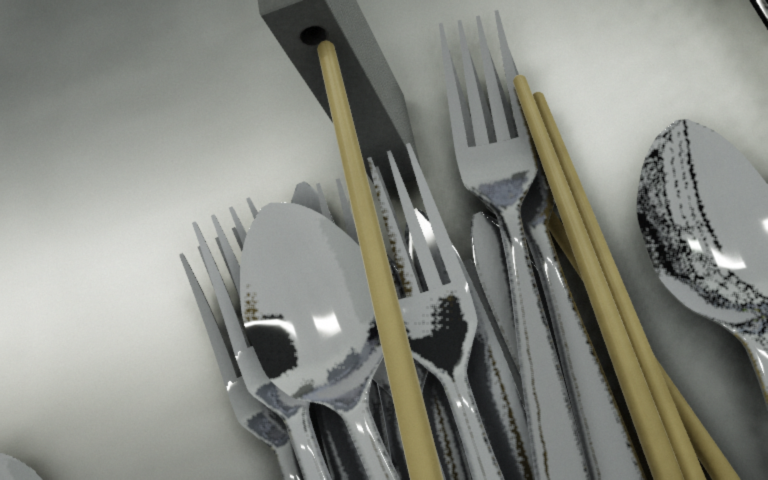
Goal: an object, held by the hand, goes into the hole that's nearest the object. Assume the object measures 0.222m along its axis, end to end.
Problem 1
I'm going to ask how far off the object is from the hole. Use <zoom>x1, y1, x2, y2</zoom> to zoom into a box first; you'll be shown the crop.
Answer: <zoom>230, 0, 370, 140</zoom>
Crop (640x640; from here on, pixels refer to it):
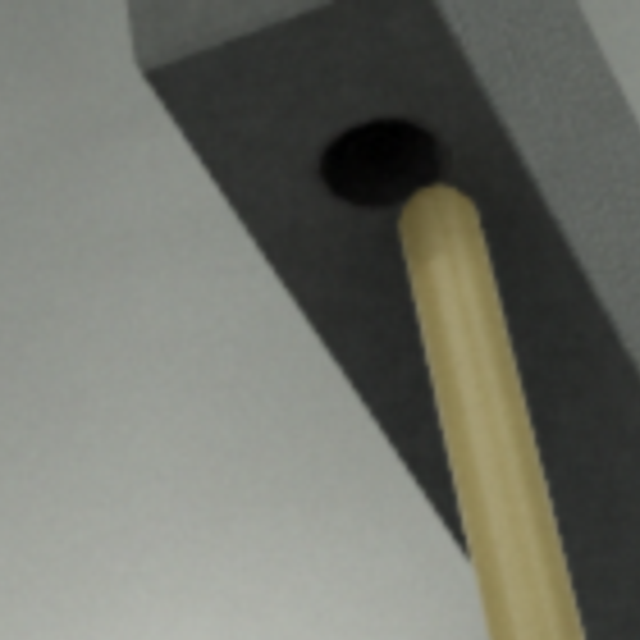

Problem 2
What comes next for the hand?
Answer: Swing the object's back end 2 degrees to the left and 8 degrees toward the viewer, pivoting on its leading end. Shift the object 2.2 mm to the left and 1.6 mm toward the viewer. Then slide it straight in.

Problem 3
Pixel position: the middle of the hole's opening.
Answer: (381, 163)

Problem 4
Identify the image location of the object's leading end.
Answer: (433, 200)

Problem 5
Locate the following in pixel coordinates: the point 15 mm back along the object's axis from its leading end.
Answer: (493, 457)

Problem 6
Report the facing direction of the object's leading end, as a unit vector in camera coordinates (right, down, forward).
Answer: [-0.22, -0.92, 0.33]

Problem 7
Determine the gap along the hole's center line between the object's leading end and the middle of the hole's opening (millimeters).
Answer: 1.5 mm

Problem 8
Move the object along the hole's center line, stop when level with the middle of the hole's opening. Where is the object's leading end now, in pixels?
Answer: (429, 177)
